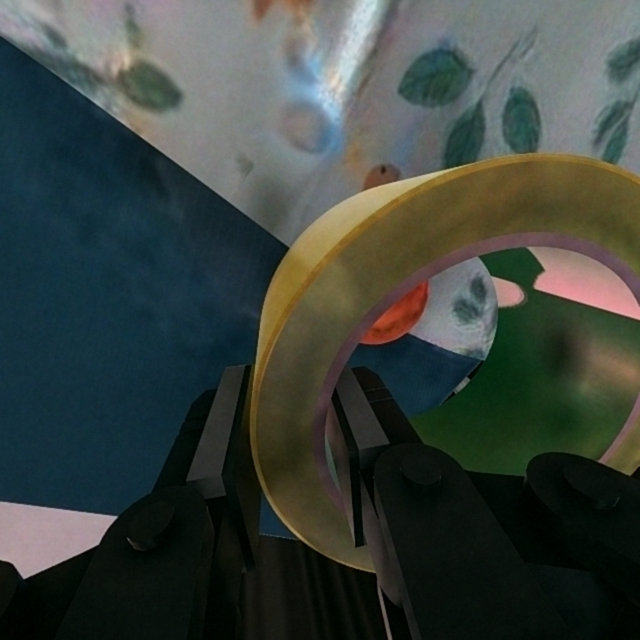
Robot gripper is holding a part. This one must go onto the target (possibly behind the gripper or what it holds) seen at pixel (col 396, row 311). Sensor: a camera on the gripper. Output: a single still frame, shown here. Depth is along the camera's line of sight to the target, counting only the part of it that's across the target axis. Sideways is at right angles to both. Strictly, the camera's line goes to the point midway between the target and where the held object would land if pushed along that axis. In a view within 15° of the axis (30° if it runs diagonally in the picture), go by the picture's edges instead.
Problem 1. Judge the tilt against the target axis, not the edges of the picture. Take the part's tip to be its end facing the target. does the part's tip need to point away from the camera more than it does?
no

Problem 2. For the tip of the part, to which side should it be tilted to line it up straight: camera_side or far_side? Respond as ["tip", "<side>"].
["tip", "camera_side"]

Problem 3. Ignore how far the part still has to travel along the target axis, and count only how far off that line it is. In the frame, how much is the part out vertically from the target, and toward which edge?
4.8 mm, toward the bottom edge

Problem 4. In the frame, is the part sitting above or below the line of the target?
Below

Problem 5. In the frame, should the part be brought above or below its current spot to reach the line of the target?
Above

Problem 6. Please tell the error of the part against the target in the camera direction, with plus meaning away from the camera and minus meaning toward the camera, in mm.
+3.8 mm

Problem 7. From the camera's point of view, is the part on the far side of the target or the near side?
The far side

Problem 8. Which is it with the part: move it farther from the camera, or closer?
Move it closer to the camera, 3.8 mm.
